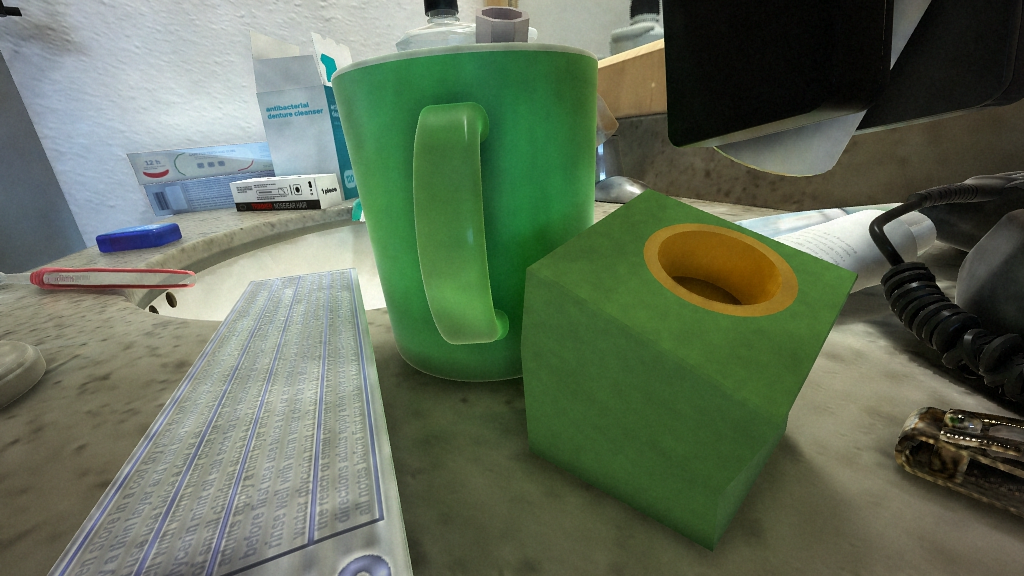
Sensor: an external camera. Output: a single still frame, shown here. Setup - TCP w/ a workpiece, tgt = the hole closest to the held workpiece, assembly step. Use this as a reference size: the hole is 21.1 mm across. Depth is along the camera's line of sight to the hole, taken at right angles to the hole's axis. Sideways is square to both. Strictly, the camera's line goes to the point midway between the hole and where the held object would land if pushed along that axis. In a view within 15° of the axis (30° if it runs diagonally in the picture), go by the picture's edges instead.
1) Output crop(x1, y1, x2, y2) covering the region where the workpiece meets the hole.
crop(550, 130, 880, 460)
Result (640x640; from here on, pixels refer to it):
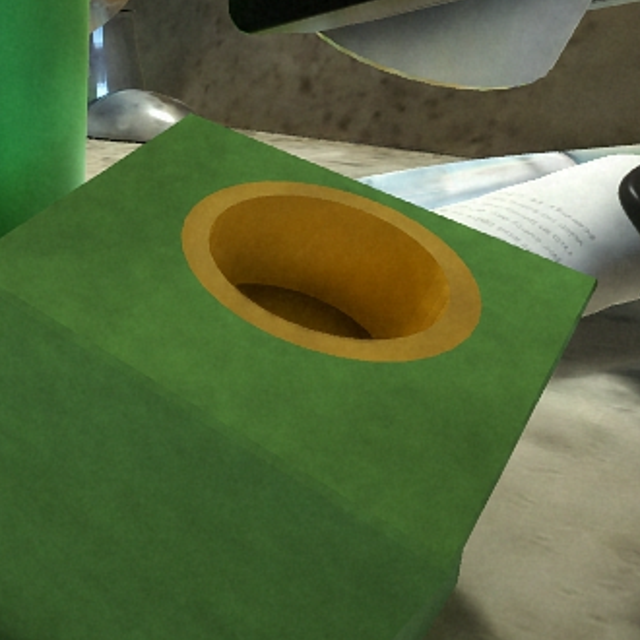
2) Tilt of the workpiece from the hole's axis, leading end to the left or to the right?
Left
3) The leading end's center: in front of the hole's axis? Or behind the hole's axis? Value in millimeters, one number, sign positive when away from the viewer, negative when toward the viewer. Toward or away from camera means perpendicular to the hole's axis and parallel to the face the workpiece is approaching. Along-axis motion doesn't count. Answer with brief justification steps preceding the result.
Leading end at [415, 29], hole at [325, 259]
Gap along the axis ≈ 22.6 mm
Pushed straight in, it lands at [304, 274]
Its miss has a component of 20.5 px toward the viewer
Scale that way ≈ 6.27 px/mm
Offset = 20.5 / 6.27 = 3.3 mm
So: -3.3
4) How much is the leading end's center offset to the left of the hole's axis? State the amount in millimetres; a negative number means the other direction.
1.0
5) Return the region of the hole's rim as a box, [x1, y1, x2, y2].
[209, 194, 449, 339]
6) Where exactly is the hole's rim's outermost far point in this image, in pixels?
[349, 205]
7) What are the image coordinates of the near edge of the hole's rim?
[296, 324]
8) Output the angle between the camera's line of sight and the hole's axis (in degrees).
57°
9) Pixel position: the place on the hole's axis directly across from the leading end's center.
[438, 18]
